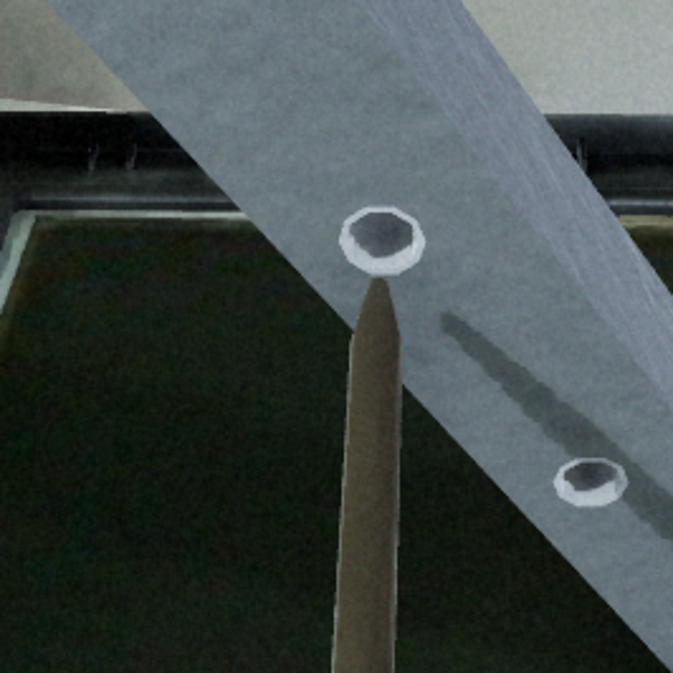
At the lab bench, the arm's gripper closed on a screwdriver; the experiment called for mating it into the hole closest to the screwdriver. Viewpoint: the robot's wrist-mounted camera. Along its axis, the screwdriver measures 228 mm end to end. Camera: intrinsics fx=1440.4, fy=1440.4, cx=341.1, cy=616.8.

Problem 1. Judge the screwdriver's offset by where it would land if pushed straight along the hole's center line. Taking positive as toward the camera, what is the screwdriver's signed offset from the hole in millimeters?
-2.4 mm
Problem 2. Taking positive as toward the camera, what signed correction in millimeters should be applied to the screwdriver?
+2.4 mm
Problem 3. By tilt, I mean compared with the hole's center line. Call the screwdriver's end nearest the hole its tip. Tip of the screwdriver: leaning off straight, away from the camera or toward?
Toward
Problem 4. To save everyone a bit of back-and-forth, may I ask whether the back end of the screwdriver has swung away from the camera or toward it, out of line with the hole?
Away
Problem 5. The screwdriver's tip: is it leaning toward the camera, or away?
toward
